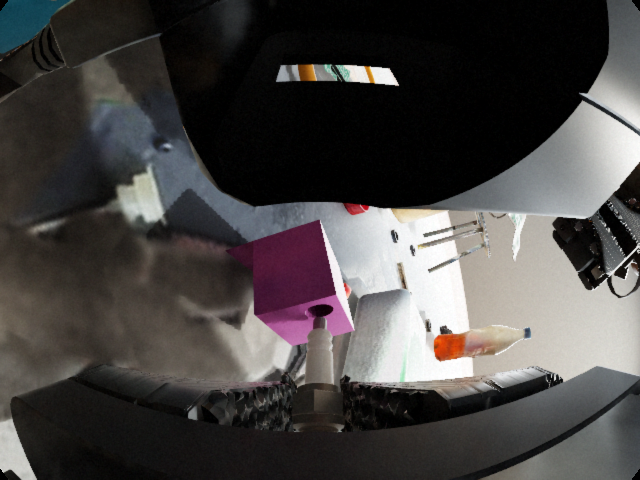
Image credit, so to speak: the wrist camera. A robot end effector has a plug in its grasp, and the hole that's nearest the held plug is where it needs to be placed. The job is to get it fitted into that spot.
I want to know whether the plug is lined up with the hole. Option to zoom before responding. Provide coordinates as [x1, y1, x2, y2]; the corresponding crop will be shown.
[260, 280, 390, 410]
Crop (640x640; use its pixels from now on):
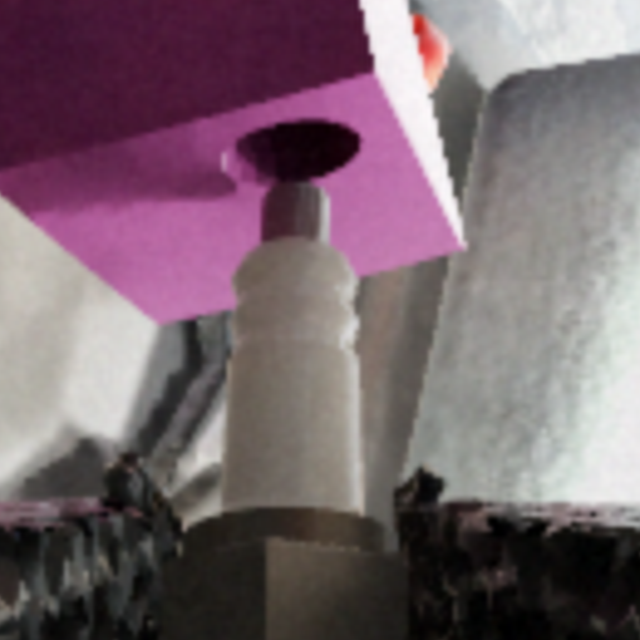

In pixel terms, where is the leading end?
[295, 195]

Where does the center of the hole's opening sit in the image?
[291, 154]

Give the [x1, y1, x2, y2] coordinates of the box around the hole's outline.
[221, 119, 362, 185]

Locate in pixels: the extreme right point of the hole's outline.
[362, 141]

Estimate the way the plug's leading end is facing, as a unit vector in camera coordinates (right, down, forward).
[0.01, -0.64, 0.77]

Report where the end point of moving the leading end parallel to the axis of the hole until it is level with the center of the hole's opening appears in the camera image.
[292, 176]

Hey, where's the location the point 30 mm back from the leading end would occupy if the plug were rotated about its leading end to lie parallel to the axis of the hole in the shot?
[355, 527]

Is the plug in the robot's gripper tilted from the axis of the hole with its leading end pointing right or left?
Right

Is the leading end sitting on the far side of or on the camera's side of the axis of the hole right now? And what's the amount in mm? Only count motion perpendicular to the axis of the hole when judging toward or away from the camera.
Far side, 4.5 mm

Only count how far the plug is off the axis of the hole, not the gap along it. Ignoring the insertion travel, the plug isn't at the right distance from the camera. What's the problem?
It's too far from the camera.

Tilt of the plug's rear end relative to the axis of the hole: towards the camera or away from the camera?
Towards

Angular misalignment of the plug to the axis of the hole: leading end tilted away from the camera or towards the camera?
Away

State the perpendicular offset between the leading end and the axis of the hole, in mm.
4.5 mm
